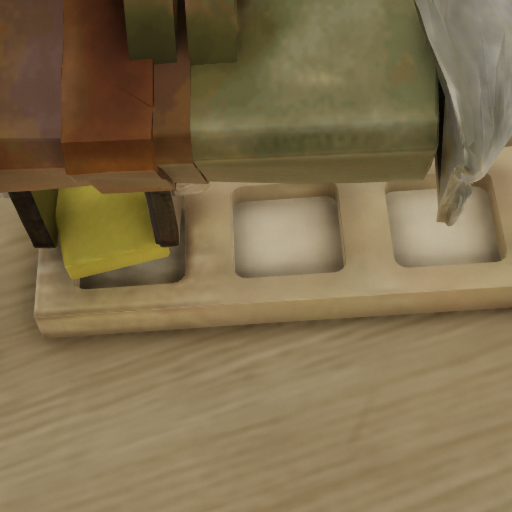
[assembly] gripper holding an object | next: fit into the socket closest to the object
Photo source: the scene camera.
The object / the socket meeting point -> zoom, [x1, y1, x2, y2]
[0, 120, 260, 380]
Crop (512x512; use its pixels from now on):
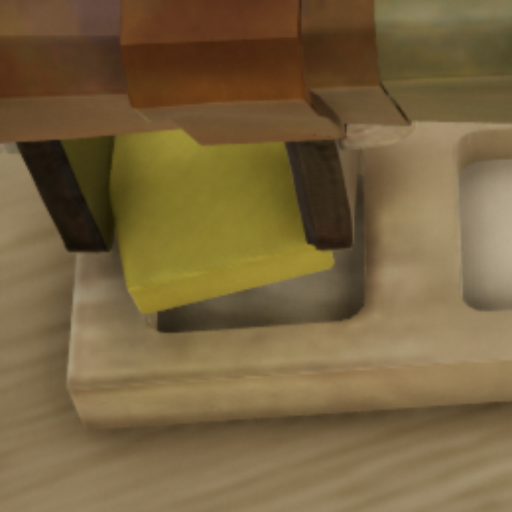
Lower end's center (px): (221, 212)
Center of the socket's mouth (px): (256, 232)
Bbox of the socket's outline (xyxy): [143, 136, 366, 334]
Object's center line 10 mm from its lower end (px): (210, 185)
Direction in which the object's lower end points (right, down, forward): [0.05, 0.40, 0.91]
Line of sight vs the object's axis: 28 degrees
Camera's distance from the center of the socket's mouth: 34.1 cm
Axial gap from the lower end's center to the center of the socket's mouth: 6 mm
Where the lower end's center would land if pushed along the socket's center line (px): (227, 232)
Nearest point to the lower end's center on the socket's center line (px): (251, 213)
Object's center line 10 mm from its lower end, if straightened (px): (211, 177)

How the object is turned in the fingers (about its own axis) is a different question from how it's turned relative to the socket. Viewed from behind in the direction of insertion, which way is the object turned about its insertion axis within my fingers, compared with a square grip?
Anticlockwise

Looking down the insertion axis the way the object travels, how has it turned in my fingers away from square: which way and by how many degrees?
Counterclockwise, 14 degrees

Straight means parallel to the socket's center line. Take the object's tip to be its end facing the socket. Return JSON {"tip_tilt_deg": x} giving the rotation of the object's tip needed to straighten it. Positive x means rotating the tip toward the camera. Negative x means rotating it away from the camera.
{"tip_tilt_deg": 8}

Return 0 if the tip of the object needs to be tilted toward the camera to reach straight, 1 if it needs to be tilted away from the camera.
0

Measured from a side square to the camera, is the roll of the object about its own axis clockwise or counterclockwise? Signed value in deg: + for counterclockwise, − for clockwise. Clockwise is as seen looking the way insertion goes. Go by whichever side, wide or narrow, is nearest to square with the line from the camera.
-9

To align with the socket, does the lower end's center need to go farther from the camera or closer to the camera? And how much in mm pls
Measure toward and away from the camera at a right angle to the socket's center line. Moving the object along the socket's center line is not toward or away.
Closer, 2 mm

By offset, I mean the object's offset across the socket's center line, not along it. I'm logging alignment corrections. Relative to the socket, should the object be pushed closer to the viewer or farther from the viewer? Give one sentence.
It should be pushed closer to the viewer.

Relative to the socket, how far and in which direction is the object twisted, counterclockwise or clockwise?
It's twisted 11° counterclockwise.

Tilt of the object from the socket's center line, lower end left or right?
Right
